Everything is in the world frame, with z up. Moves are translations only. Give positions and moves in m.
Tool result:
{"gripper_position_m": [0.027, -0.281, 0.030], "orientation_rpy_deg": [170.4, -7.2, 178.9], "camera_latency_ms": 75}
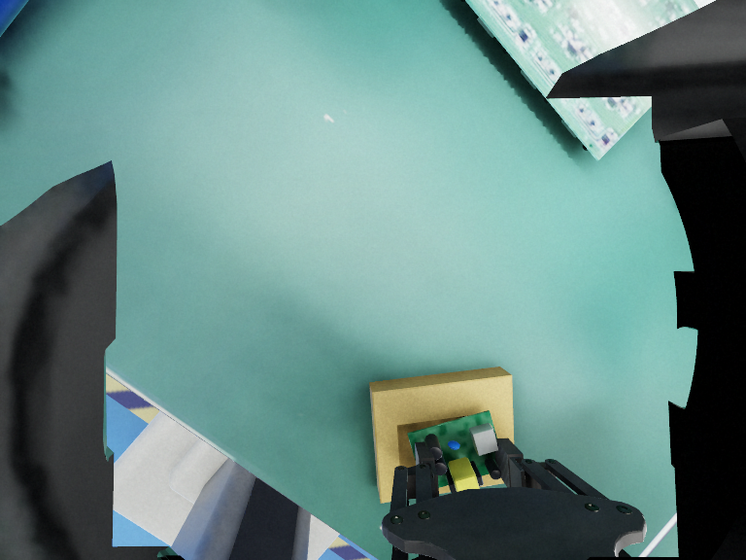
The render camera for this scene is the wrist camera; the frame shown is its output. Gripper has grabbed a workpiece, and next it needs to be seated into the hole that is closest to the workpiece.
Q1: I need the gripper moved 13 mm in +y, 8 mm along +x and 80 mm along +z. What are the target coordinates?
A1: [0.035, -0.268, 0.110]
